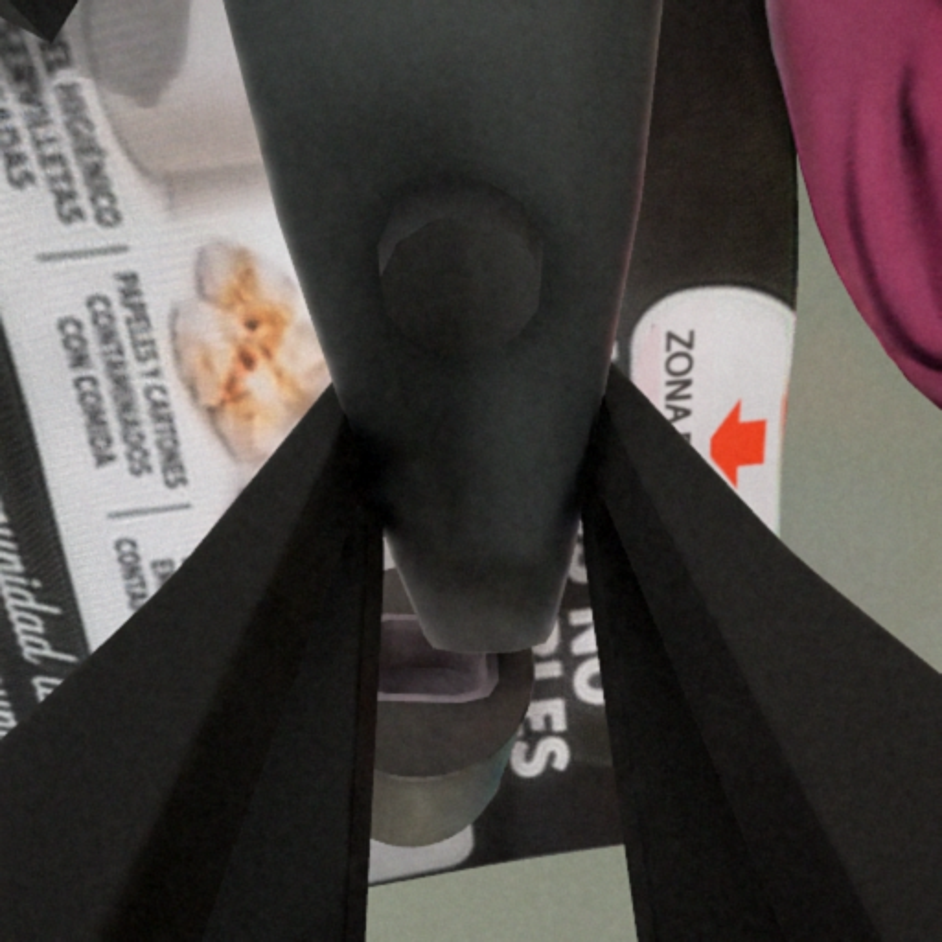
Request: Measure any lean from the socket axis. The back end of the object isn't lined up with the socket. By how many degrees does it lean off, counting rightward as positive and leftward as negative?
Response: -7°

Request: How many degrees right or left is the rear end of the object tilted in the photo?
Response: 7° left.

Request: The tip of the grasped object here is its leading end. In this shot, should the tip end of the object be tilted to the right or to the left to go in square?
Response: It should be tilted to the left.

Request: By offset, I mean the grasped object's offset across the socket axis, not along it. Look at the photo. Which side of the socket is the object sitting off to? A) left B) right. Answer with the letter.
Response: B

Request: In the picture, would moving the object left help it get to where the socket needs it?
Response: Yes

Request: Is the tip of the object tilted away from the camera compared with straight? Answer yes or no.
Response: yes

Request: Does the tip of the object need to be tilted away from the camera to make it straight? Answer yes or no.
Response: no

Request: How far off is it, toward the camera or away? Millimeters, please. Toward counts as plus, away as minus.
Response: -5.6 mm

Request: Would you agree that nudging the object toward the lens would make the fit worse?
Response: No
